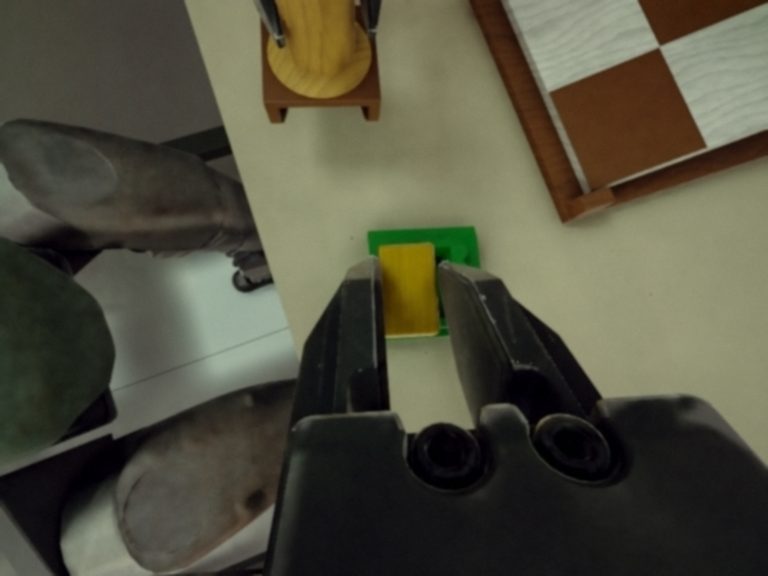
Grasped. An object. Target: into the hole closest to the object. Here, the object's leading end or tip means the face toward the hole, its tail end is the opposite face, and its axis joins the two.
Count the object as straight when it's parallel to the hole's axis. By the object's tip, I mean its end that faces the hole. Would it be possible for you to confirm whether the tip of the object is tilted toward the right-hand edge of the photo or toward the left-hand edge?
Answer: It is tilted toward the right-hand edge.
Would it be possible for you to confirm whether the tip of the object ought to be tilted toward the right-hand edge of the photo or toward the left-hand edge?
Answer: It ought to be tilted toward the left-hand edge.
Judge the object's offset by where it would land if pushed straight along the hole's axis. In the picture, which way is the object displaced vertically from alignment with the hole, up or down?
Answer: Down
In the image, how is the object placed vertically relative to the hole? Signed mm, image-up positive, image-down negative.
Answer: -8.1 mm
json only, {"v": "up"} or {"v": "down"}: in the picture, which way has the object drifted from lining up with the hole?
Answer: {"v": "down"}
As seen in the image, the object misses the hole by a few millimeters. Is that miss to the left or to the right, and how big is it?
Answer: To the left, 12.7 mm
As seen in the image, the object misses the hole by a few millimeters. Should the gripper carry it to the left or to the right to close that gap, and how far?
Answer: To the right, 12.7 mm
